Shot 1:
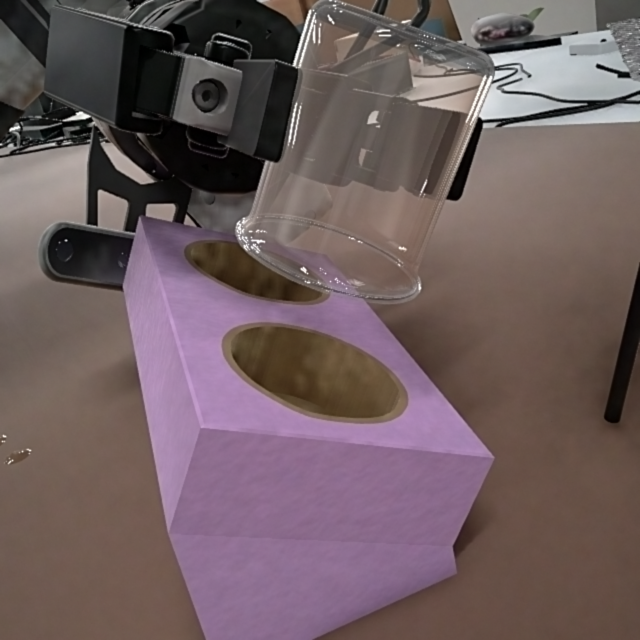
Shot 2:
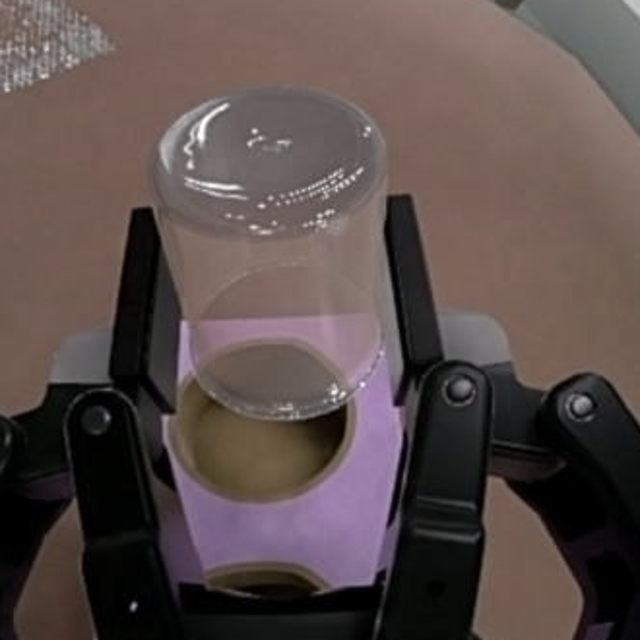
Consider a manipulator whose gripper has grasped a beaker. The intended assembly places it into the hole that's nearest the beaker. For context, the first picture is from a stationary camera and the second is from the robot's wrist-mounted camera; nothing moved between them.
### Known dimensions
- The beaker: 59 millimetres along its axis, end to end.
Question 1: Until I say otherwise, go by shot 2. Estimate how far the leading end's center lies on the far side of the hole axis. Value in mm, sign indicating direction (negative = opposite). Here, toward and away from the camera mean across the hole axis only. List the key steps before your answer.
Shot 2: leading end at [286, 332], hole at [261, 413]
Shot 1: leading end at [327, 260], hole at [315, 369]
Let g be the gap along the axis, d the offset away from shot 2's camera, and s the offset to the right in shot 2
s ≈ 10.8 mm
In shot 2 it looks 18.1 mm out along the axis: 0.46 g + 0.89 d - 0.06 s = 18.1
In shot 1 it looks 27.2 mm out along the axis: 0.91 g - 0.33 d - 0.25 s = 27.2
Solving: g = 34.1 mm, d = 3.4 mm
Final answer: 3.4

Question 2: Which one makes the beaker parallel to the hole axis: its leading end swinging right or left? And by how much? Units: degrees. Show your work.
Leading end at [286, 332]
50 mm back along its center line: [268, 172]
If it were straight, that would be at [264, 178]
The difference has a component of 5.5 px right
At about 5.35 px/mm, that's 5.5 / 5.35 = 1.0 mm
Its tail end leans asin(1.0 / 50) = 1° that way, so its leading end points left
Final answer: right, 1°

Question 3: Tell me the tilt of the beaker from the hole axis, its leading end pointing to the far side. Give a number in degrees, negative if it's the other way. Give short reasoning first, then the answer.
If it were straight, the beaker would be seen about 35° from end-on
It's seen about 37° from end-on
Its tail end leans 37 - 35 = 2° to the far side, so its leading end points to the near side
Final answer: -2

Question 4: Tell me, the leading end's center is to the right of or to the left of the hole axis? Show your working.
Leading end at [286, 332], hole at [261, 413]
Gap along the axis ≈ 34.1 mm
Pushed straight in, it lands at [296, 396]
Its miss has a component of 37.1 px right
Scale that way ≈ 3.42 px/mm
Offset = 37.1 / 3.42 = 10.8 mm
Final answer: right
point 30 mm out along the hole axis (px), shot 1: [350, 273]
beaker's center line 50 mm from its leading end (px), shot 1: [395, 64]
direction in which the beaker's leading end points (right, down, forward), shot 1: [-0.31, 0.87, 0.39]
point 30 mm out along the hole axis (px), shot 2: [247, 361]
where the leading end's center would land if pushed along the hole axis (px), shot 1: [288, 374]
